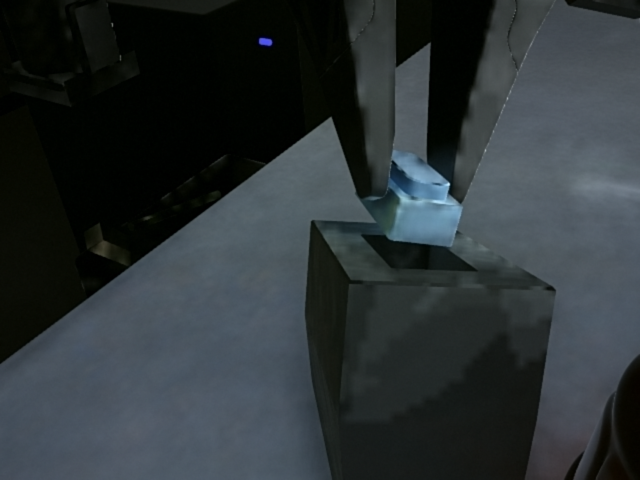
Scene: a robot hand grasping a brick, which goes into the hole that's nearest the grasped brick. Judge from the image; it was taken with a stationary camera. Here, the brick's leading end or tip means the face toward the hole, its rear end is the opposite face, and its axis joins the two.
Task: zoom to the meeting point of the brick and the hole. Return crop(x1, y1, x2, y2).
crop(310, 110, 510, 310)
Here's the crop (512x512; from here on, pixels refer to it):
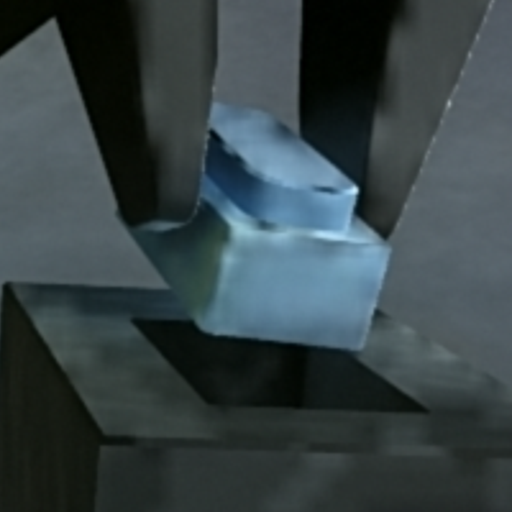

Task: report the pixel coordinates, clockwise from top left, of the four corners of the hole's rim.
[127, 317], [308, 325], [434, 413], [208, 405]

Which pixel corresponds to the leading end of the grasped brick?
[229, 277]

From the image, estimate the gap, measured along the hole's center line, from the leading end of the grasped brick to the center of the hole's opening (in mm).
4 mm

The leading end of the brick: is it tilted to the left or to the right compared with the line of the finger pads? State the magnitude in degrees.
left, 1 degree

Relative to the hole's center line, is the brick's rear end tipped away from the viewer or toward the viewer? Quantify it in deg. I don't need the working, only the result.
toward, 9 degrees

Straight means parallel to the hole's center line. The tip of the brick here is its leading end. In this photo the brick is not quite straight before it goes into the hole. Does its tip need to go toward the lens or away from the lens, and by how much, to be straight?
Toward the lens, 9°

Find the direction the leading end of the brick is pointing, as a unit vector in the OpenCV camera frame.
[-0.20, 0.91, 0.37]

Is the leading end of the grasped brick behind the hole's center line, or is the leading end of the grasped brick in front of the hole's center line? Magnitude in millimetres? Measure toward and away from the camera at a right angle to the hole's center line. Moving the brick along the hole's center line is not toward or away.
behind, 18 mm

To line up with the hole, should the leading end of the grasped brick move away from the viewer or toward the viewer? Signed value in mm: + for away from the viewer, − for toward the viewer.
-18

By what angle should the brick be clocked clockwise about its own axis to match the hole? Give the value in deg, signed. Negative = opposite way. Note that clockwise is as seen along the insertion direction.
6

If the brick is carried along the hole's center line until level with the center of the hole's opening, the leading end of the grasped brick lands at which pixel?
[225, 319]

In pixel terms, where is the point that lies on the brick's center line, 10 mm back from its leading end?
[255, 182]

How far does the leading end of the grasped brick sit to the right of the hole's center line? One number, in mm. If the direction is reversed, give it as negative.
-4

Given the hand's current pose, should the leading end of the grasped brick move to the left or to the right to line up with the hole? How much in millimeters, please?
right, 4 mm

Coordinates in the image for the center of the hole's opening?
[264, 360]

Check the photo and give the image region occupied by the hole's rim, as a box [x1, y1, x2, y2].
[127, 317, 434, 413]
